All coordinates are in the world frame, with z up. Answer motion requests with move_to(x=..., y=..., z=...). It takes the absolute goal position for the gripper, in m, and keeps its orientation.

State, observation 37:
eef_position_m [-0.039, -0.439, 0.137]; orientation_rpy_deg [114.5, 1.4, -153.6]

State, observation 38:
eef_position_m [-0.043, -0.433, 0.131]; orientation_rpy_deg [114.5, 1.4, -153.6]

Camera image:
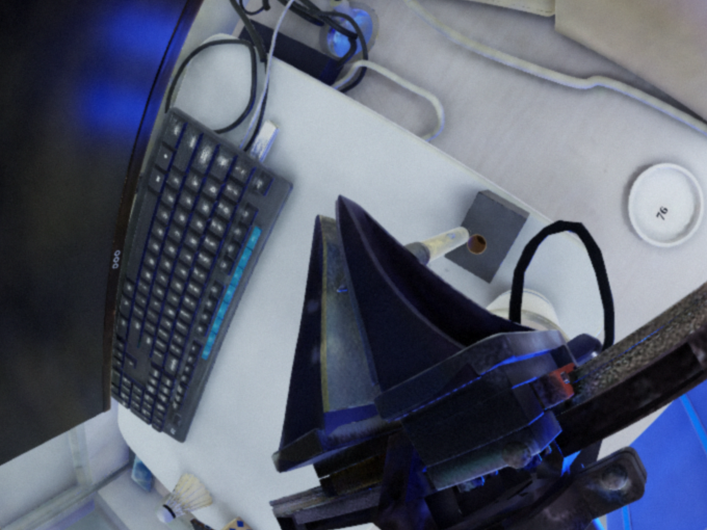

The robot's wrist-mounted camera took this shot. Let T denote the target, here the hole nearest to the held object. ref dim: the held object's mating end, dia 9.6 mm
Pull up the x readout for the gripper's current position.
-0.043 m
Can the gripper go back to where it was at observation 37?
move_to(x=-0.039, y=-0.439, z=0.137)
